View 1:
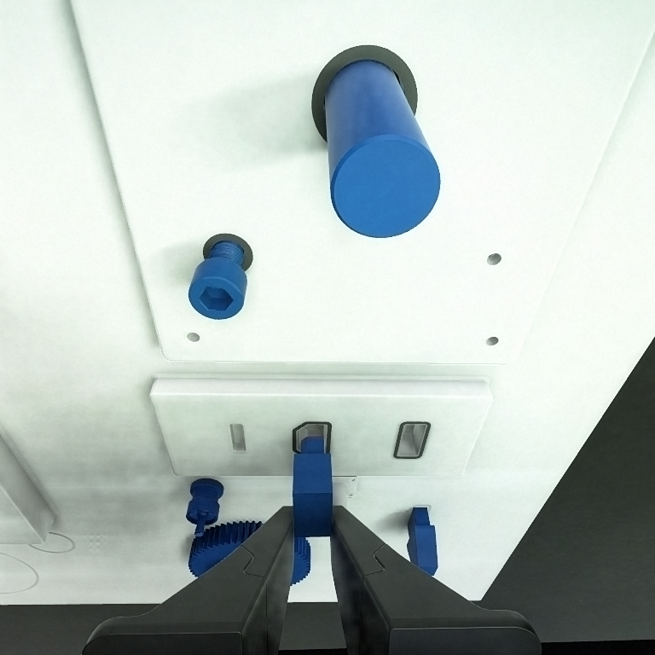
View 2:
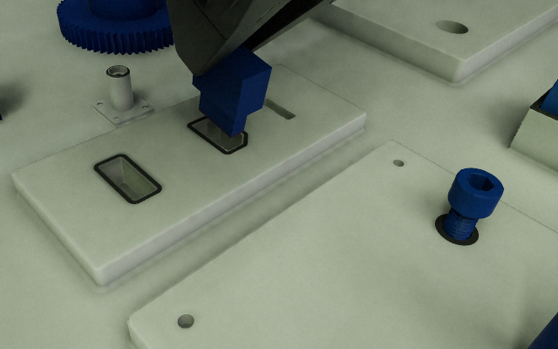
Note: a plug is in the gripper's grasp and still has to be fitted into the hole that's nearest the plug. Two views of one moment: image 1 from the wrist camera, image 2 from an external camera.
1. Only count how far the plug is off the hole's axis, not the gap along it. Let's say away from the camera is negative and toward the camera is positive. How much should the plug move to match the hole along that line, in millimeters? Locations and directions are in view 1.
-1.7 mm

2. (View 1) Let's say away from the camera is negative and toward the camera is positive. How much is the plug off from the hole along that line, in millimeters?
+1.7 mm

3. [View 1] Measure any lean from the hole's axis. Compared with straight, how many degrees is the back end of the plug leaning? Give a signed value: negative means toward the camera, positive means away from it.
-10°
